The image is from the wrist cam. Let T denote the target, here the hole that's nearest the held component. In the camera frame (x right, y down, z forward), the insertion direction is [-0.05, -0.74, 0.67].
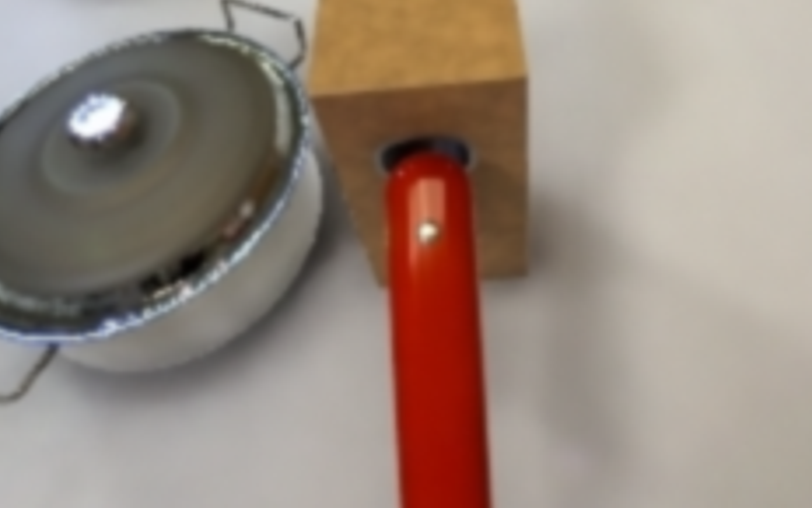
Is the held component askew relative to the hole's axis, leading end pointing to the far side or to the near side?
Near side
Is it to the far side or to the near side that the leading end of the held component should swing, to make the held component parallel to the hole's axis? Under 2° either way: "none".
Far side
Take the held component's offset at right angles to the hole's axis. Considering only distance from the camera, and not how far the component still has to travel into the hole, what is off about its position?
It is too close to the camera
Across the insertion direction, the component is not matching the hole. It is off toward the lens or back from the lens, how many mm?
Toward the lens, 4 mm.
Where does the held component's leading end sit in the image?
[426, 154]
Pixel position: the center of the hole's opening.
[425, 159]
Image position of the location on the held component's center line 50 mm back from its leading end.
[442, 418]
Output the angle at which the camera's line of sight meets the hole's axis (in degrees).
55°
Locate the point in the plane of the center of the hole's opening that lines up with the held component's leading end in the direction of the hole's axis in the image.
[426, 148]
